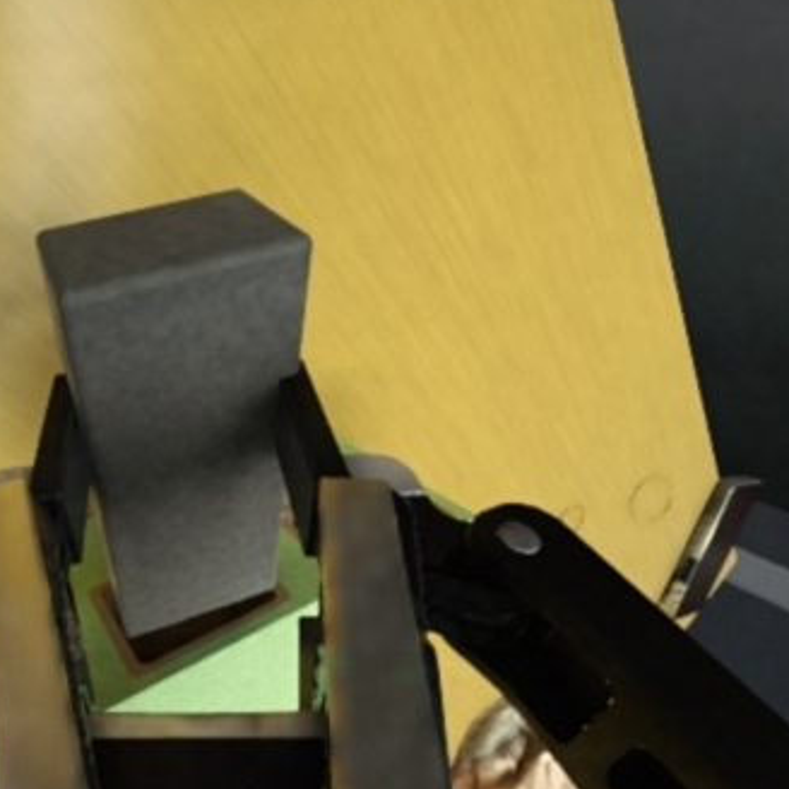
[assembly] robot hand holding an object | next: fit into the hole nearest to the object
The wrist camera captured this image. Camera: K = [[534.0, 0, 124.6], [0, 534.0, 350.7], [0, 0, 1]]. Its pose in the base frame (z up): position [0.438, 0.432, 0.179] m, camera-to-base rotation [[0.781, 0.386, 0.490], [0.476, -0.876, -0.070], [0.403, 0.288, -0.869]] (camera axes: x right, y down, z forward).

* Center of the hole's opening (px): [187, 594]
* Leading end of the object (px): [186, 570]
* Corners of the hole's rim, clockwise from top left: [99, 591], [222, 537], [280, 597], [141, 667]
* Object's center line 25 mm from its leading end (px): [182, 524]
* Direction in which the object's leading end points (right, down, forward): [0.11, 0.80, 0.58]
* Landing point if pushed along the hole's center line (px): [187, 588]
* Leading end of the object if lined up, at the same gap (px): [185, 576]
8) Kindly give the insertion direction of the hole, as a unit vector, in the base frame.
[0.62, -0.79, 0.00]
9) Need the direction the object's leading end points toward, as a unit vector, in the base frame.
[0.69, -0.69, -0.23]
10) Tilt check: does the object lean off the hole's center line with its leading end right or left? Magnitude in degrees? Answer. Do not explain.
0°
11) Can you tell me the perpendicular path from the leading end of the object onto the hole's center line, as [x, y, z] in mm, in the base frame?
[-1.3, -1.0, 2.2]
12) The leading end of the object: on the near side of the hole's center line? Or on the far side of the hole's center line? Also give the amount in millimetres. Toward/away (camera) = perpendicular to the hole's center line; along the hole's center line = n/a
2.7 mm to the far side
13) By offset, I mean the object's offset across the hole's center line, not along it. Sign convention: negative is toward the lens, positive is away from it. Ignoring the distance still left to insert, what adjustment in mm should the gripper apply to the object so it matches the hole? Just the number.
-2.7
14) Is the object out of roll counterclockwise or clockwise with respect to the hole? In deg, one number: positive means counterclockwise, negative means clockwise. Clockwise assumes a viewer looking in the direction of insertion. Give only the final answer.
-11
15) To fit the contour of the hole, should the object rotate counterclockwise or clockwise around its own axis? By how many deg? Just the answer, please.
11° counterclockwise
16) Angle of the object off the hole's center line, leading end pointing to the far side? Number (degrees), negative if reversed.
15
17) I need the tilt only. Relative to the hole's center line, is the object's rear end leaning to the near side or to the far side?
Near side
